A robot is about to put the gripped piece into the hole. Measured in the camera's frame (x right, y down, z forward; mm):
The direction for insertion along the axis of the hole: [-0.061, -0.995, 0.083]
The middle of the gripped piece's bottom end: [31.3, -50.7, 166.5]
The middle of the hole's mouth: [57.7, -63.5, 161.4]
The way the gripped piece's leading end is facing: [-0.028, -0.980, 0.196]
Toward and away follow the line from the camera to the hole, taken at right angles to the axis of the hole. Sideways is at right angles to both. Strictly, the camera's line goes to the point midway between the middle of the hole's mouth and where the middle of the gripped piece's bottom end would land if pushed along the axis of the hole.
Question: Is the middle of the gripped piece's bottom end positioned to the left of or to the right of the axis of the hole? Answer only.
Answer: Left

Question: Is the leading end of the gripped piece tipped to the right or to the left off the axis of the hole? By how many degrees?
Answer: 0 degrees

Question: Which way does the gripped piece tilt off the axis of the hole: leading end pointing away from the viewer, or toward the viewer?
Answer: Away
